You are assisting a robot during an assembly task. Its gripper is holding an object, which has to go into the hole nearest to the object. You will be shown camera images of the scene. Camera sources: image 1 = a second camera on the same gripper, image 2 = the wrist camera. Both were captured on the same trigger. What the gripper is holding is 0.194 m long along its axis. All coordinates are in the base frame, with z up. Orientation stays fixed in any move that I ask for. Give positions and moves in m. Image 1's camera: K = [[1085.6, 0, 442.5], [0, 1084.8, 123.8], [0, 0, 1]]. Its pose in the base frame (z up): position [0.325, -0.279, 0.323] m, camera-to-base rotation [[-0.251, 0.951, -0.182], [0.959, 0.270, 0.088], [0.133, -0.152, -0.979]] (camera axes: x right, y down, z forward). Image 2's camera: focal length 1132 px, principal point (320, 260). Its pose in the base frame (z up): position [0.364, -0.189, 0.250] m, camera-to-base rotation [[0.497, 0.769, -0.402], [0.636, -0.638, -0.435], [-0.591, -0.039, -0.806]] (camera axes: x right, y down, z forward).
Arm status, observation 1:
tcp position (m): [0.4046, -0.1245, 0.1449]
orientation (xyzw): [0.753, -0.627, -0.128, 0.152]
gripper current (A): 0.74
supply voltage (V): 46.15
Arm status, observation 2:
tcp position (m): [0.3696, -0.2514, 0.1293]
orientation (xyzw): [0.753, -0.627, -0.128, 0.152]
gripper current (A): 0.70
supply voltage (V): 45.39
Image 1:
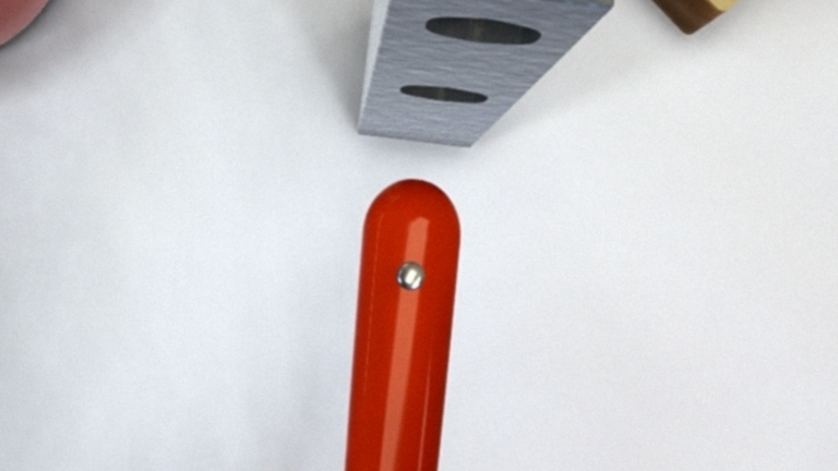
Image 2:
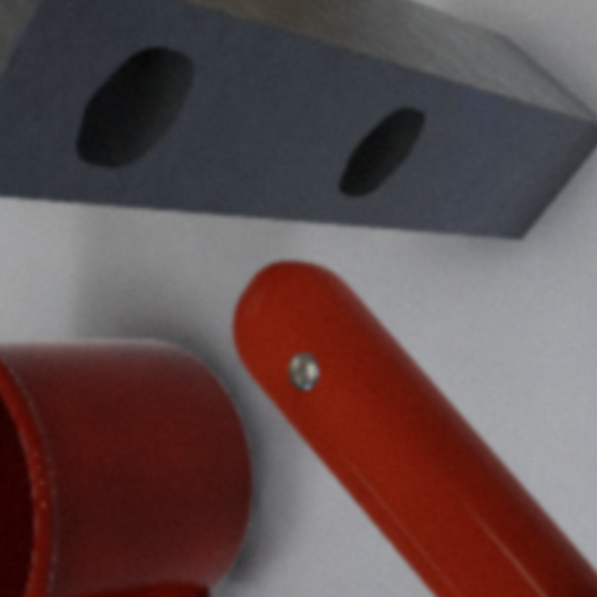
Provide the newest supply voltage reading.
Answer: 45.39 V
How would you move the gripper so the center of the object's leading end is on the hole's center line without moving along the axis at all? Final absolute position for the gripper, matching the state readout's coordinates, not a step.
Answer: [0.3684, -0.2436, 0.1392]
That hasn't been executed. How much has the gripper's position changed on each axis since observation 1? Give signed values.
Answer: [-0.0350, -0.1269, -0.0156]
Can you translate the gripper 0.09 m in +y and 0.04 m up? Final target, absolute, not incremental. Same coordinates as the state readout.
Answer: [0.3696, -0.1614, 0.1693]
